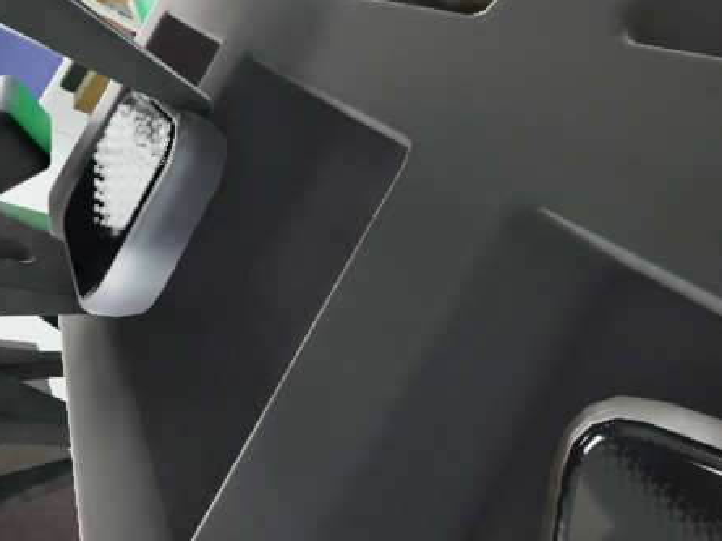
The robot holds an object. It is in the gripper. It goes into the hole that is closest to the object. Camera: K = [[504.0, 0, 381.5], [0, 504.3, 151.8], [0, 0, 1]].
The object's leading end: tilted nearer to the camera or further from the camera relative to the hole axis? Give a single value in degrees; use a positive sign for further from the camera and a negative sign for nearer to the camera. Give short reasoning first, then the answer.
Leading end at (168, 197)
10 mm back along its center line: (117, 181)
If it were straight, that would be at (117, 181)
The difference has a component of 0.1 px nearer to the camera
At about 1.64 px/mm, that's 0.1 / 1.64 = 0.1 mm
Its back end leans asin(0.1 / 10) = 1° that way, so its leading end points further from the camera
Answer: +1
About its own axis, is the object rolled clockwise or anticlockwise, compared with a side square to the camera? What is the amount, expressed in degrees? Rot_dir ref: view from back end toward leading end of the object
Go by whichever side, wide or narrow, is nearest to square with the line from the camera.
15° clockwise
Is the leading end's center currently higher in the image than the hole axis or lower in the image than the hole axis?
higher
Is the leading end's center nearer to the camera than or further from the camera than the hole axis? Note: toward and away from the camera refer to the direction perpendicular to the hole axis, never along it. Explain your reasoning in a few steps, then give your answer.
Leading end at (168, 197), hole at (216, 244)
Gap along the axis ≈ 0.9 mm
Pushed straight in, it lands at (172, 199)
Its miss has a component of 57.4 px further from the camera
Scale that way ≈ 2.34 px/mm
Offset = 57.4 / 2.34 = 24.5 mm
Answer: further
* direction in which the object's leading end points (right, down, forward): [0.67, 0.36, 0.65]
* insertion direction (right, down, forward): [0.67, 0.37, 0.64]
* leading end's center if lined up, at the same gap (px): (211, 243)
